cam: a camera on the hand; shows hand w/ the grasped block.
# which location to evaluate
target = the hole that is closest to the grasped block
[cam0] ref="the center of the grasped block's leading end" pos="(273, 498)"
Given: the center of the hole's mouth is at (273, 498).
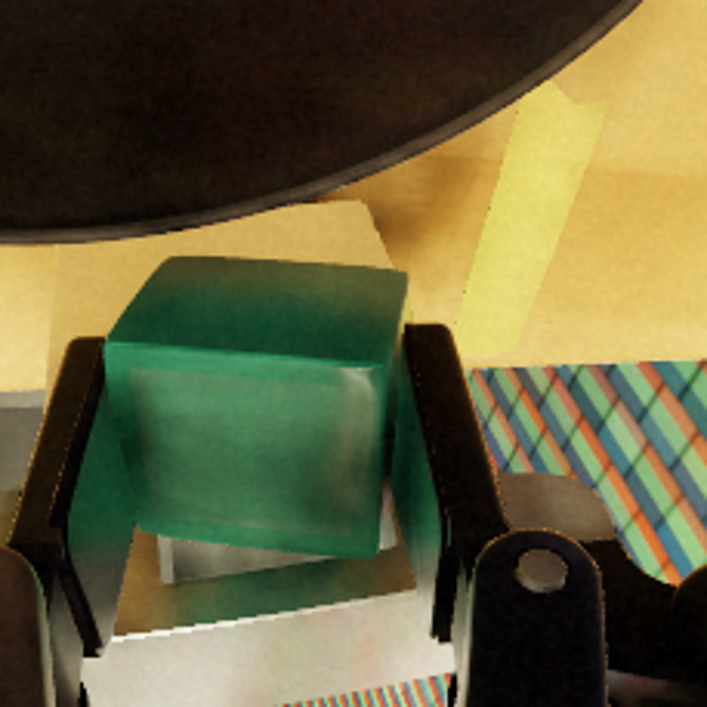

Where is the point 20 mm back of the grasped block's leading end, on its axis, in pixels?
(270, 388)

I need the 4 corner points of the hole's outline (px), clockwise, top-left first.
(150, 453), (368, 423), (408, 545), (162, 583)

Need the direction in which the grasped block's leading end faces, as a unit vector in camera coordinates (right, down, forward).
[-0.04, 0.80, 0.60]

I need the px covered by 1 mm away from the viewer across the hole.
5.2

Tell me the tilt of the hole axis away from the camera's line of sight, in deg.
37 degrees

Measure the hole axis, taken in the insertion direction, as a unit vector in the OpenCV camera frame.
[-0.04, 0.69, 0.73]

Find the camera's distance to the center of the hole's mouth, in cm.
12.5 cm

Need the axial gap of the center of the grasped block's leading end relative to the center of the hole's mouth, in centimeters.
0.4 cm

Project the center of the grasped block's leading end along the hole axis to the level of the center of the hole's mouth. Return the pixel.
(274, 515)

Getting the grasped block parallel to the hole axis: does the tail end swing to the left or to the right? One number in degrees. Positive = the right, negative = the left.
-1

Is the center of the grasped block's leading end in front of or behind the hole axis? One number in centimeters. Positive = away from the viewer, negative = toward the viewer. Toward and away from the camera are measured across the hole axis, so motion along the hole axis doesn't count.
-0.3

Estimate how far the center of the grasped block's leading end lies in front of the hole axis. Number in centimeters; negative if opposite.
0.3

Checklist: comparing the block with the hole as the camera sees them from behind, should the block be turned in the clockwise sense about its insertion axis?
No

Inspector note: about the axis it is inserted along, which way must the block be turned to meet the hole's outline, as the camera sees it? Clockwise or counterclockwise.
counterclockwise

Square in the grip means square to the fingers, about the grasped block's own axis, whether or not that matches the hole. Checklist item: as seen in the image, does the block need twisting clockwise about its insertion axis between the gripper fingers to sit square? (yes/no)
No

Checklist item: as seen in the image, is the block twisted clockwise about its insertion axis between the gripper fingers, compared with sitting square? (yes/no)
Yes

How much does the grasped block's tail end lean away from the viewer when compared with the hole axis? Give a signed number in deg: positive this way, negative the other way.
10

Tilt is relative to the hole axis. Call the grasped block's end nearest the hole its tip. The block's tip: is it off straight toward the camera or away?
Toward, by 10°.
